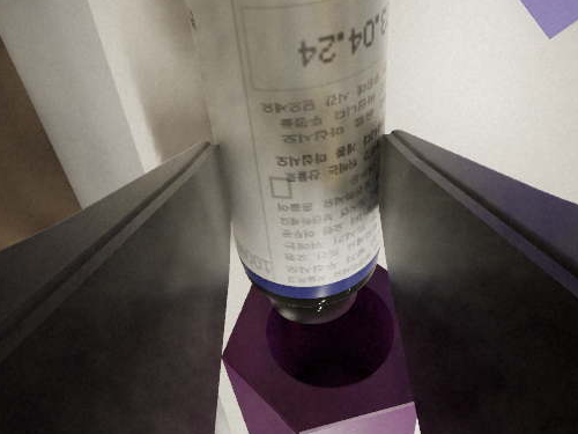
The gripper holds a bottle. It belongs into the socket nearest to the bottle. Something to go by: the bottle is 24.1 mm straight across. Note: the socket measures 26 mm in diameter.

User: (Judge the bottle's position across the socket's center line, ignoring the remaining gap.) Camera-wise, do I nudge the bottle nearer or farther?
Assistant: farther
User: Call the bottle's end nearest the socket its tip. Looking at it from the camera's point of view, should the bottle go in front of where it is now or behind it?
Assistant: behind
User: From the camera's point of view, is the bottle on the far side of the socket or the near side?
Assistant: The near side
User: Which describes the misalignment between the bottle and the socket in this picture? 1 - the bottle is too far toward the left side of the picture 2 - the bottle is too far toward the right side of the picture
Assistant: 1
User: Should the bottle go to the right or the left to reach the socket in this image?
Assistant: The right
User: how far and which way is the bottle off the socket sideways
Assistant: 2.5 mm left
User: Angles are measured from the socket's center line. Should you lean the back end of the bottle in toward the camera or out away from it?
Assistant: toward
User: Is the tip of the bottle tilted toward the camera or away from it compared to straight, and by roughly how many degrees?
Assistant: Toward the camera, 5.7°
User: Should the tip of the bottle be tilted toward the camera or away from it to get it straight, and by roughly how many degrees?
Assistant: Away from the camera, 5.7°
